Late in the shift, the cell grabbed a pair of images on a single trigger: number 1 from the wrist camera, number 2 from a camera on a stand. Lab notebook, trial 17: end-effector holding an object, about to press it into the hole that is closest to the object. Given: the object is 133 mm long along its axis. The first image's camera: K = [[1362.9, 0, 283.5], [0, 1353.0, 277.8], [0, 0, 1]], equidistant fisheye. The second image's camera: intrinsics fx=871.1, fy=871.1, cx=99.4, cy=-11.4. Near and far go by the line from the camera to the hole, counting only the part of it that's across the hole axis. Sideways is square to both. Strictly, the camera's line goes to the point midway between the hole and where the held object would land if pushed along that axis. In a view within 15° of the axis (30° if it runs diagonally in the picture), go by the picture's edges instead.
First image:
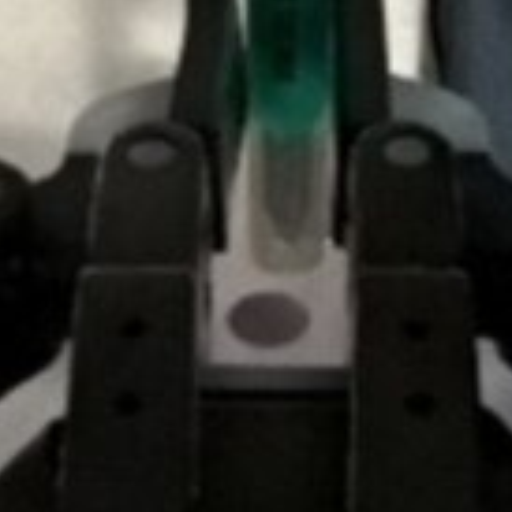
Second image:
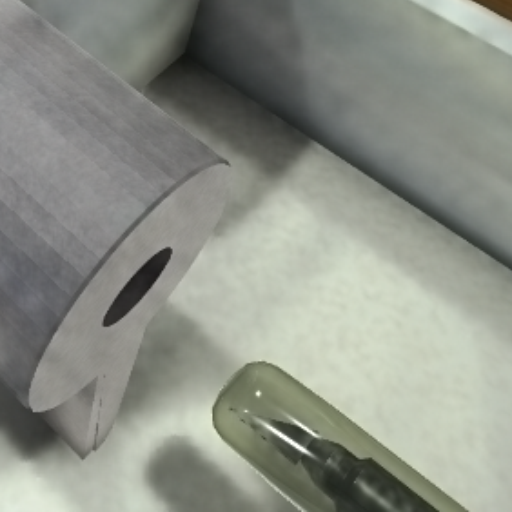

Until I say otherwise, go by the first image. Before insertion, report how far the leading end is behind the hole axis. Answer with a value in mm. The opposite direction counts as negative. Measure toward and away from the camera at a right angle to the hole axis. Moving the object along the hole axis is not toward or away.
-3.4
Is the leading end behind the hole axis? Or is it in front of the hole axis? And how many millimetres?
in front, 3.4 mm
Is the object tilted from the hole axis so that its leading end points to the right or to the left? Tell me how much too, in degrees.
0 degrees
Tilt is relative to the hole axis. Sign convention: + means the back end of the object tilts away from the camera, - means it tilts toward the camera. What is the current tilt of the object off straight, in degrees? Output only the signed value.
-8
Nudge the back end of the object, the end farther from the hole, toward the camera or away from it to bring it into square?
Away from it
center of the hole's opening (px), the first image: [268, 319]
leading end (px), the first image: [287, 267]
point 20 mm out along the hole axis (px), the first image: [267, 249]
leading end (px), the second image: [228, 383]
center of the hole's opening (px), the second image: [138, 286]
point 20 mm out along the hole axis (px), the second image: [243, 382]
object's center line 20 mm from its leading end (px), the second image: [358, 490]
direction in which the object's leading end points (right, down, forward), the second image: [-0.73, -0.42, 0.53]
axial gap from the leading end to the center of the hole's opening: 18.9 mm
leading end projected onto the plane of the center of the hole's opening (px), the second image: [126, 290]
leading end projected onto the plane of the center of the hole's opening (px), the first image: [287, 333]
